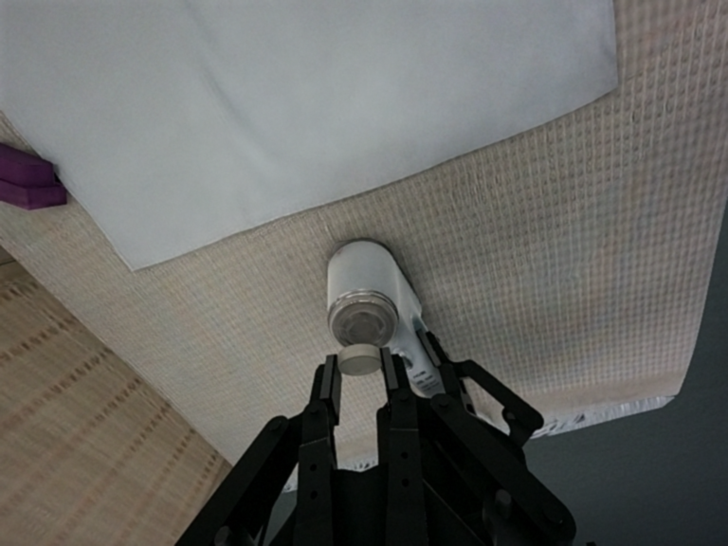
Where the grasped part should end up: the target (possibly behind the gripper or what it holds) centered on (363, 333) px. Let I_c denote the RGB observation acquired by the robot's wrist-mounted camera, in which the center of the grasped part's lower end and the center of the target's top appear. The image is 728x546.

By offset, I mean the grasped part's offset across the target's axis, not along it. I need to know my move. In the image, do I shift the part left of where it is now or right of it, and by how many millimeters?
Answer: Right of it, 2.6 mm
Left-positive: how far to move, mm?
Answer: -2.6 mm
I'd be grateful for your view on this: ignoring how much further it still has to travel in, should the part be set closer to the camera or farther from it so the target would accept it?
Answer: closer
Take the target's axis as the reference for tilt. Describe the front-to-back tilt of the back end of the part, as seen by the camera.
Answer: Leaning away from the camera
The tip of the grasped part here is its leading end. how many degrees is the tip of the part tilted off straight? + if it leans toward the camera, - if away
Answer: +19.0°
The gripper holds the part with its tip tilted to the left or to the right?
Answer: The tip is tilted to the left.
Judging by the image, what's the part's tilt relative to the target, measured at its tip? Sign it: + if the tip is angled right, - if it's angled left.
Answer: -5.8°
